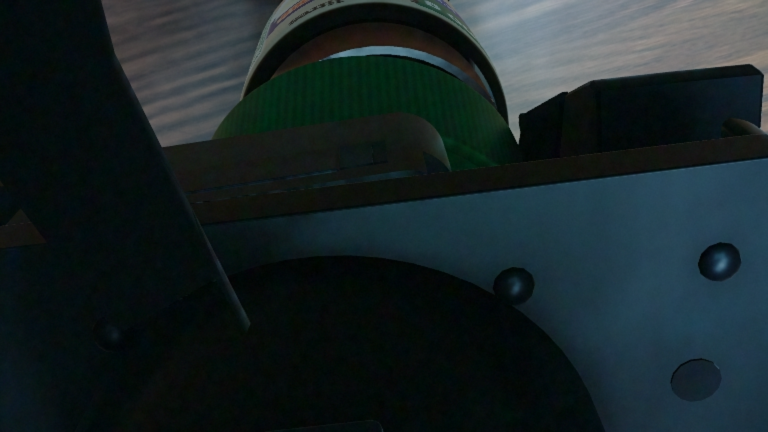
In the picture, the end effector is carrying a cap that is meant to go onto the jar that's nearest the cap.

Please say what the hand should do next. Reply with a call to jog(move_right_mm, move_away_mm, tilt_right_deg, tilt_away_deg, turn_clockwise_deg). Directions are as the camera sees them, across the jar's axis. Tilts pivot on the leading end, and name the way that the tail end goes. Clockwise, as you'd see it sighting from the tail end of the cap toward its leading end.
jog(4.2, -0.3, 2, -12, 0)
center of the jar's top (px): [380, 177]
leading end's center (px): [363, 200]
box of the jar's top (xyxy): [244, 45, 512, 292]
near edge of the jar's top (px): [365, 45]
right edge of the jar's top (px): [514, 161]
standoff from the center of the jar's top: 10 mm
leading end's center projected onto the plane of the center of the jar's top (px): [361, 181]
